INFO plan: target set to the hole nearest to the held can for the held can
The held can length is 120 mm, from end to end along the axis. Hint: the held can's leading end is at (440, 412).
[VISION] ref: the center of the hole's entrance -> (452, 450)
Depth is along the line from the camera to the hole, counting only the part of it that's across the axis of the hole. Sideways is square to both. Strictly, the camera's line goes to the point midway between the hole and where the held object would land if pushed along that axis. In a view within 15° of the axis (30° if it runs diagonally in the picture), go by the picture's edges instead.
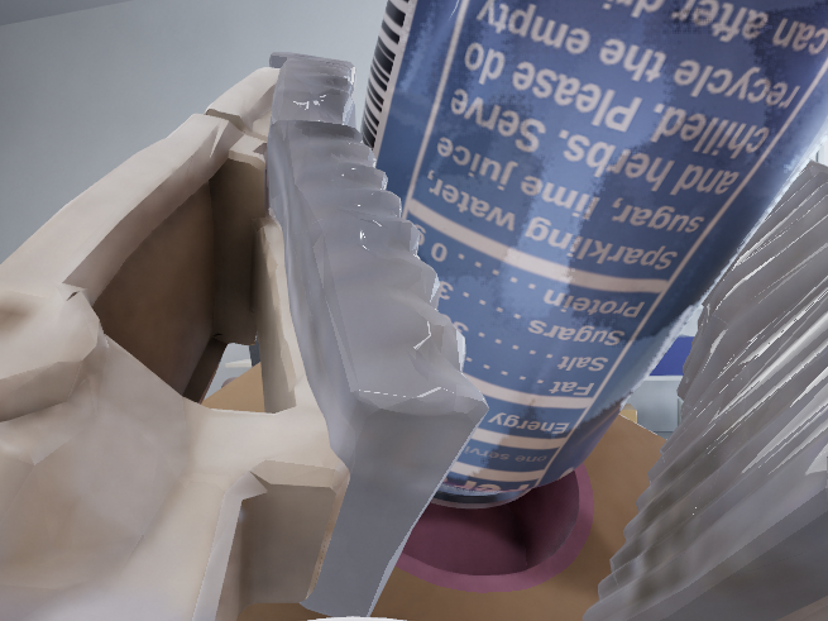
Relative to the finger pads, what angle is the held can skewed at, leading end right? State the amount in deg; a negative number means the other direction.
0
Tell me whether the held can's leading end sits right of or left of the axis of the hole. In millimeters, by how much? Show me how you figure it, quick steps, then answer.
Leading end at (440, 412), hole at (452, 450)
Gap along the axis ≈ 13.5 mm
Pushed straight in, it lands at (426, 448)
Its miss has a component of 24.6 px left
Scale that way ≈ 3.92 px/mm
Offset = 24.6 / 3.92 = 6.3 mm
Final answer: Left, 6.3 mm
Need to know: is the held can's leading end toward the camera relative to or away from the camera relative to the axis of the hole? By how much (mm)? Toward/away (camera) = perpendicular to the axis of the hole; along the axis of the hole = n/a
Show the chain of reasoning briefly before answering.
Leading end at (440, 412), hole at (452, 450)
Gap along the axis ≈ 13.5 mm
Pushed straight in, it lands at (426, 448)
Its miss has a component of 8.8 px toward the camera
Scale that way ≈ 2.8 px/mm
Offset = 8.8 / 2.8 = 3.1 mm
Final answer: Toward, 3.1 mm
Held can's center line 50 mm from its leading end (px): (519, 230)
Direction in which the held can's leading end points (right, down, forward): [-0.23, 0.75, 0.62]
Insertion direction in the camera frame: [-0.21, 0.75, 0.62]
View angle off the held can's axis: 48°
